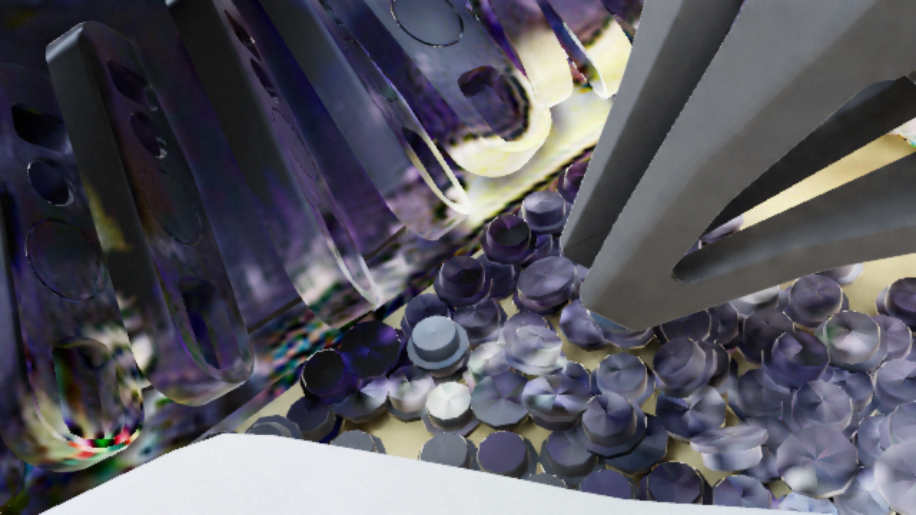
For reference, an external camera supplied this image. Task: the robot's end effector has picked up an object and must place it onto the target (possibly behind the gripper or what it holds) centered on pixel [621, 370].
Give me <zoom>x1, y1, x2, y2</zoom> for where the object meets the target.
<zoom>520, 230, 710, 420</zoom>
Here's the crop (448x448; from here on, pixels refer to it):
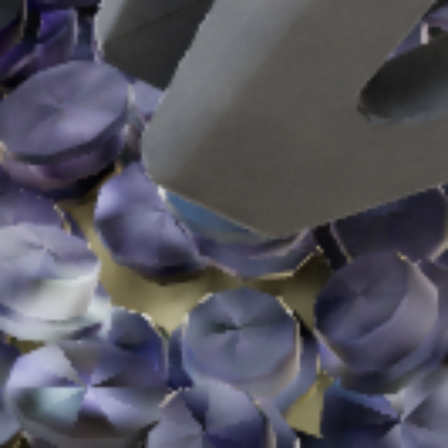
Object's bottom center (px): (243, 178)
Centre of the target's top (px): (239, 329)
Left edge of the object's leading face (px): (157, 183)
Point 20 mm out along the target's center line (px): (223, 171)
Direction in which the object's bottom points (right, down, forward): [0.15, 0.70, 0.70]
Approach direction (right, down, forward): [0.19, 0.69, 0.70]
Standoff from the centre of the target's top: 18.4 mm
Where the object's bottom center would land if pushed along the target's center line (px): (257, 323)
